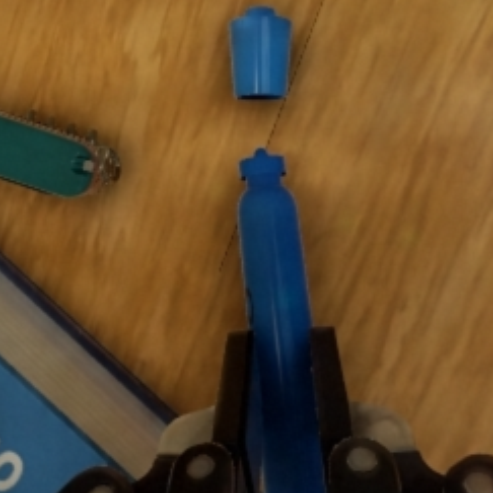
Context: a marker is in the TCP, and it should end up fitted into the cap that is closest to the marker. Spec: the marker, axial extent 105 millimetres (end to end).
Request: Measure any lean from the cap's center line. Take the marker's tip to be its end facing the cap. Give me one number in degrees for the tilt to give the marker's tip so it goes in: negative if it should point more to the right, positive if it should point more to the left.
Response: -6.5°

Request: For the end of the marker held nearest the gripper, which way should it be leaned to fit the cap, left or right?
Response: left

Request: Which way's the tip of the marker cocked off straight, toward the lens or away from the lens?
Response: Away

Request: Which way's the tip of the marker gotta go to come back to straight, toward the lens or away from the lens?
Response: Toward
